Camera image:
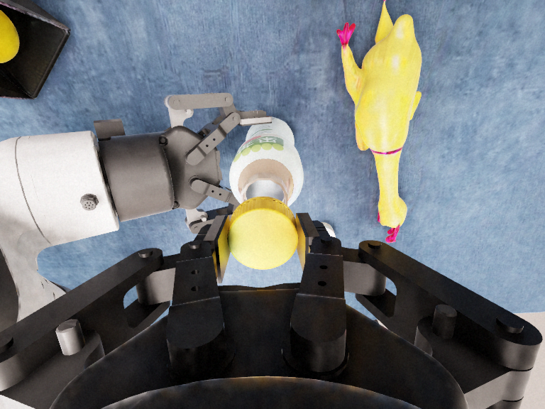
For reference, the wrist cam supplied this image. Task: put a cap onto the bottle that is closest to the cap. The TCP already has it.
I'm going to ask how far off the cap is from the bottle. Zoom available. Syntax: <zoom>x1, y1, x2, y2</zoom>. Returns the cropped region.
<zoom>190, 110, 340, 260</zoom>
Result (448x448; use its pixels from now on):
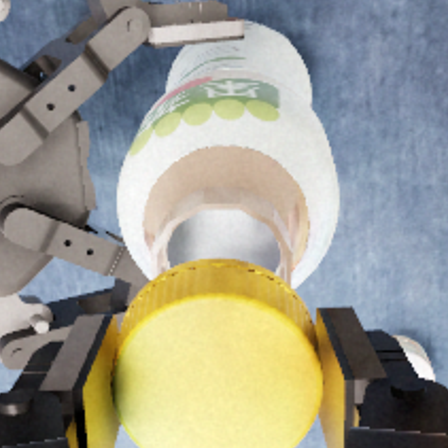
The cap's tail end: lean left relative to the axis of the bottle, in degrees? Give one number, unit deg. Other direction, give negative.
-1
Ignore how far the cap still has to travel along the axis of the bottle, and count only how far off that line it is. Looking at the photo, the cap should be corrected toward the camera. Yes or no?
Yes
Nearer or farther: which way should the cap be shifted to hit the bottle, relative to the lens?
Nearer
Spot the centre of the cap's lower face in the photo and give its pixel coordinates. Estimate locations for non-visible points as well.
(218, 348)
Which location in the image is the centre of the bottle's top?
(222, 270)
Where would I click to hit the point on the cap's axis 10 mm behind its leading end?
(217, 373)
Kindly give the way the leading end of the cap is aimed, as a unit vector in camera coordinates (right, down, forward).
[-0.02, -0.40, 0.91]
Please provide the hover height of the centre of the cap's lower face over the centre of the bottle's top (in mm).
31.7
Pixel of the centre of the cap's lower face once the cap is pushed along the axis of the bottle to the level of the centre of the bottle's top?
(221, 283)
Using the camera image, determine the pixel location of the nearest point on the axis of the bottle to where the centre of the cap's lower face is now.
(219, 334)
